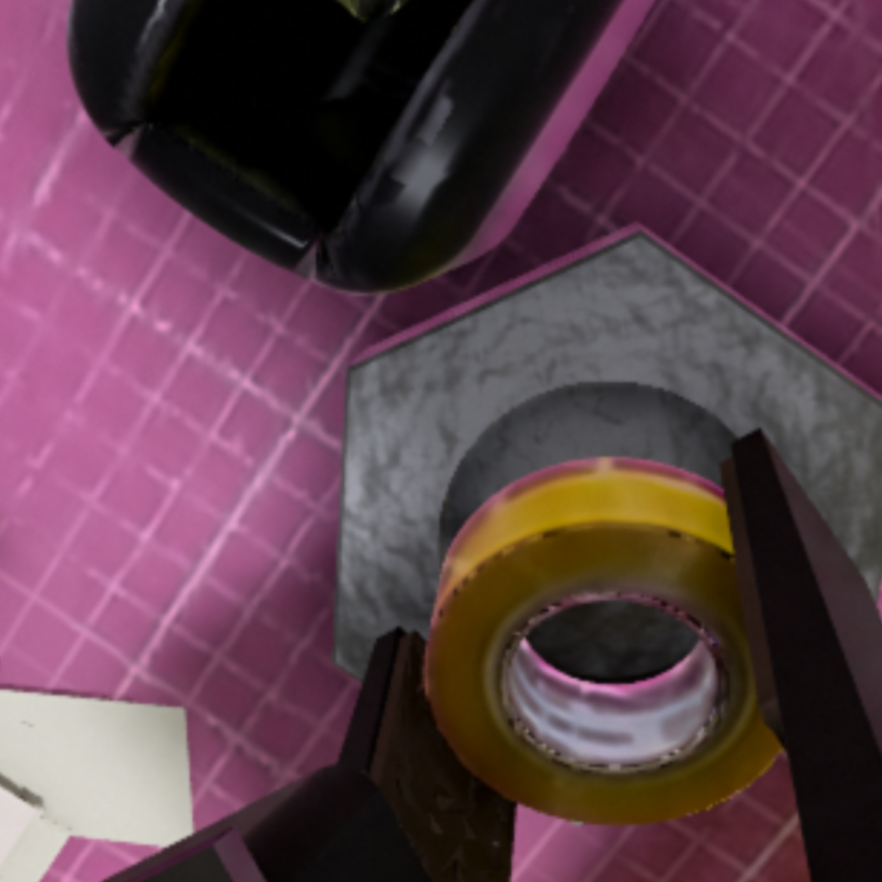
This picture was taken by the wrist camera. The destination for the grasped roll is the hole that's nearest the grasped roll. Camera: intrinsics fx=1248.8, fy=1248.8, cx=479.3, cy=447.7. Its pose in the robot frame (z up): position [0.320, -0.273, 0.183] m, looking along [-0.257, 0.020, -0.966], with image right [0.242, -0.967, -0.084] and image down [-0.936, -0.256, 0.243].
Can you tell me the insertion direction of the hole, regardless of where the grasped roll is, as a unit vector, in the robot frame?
[0.00, 0.00, -1.00]
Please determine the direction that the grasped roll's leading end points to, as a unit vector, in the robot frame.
[0.24, 0.05, -0.97]
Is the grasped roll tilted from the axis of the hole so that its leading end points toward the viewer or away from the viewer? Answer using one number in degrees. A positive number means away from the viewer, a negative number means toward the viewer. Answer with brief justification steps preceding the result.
If it were straight, the grasped roll would be seen about 21° from end-on
It's seen about 35° from end-on
Its back end leans 35 - 21 = 14° away from the viewer, so its leading end points toward the viewer
Final answer: -14
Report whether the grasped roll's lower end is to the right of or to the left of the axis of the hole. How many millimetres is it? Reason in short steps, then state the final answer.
Leading end at [611, 608], hole at [606, 548]
Gap along the axis ≈ 13.7 mm
Pushed straight in, it lands at [609, 572]
Its miss has a component of 1.7 px to the right
Scale that way ≈ 7.21 px/mm
Offset = 1.7 / 7.21 = 0.2 mm
Final answer: 0.2 mm right
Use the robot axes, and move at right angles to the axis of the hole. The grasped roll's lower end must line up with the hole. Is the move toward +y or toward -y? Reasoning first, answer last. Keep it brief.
Move to the right ≈ -0.2 mm, along [0.31, -0.95, 0.00]
Move away from the viewer ≈ -3.6 mm, along [-0.95, -0.31, 0.00]
y: -0.2 × -0.95 + -3.6 × -0.31 = 1.3 mm
Final answer: +y
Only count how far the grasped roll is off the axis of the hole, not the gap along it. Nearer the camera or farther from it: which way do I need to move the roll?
Nearer the camera.
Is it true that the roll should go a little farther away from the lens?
No
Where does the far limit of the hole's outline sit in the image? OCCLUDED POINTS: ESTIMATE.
[614, 704]
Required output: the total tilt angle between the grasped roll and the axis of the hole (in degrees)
14
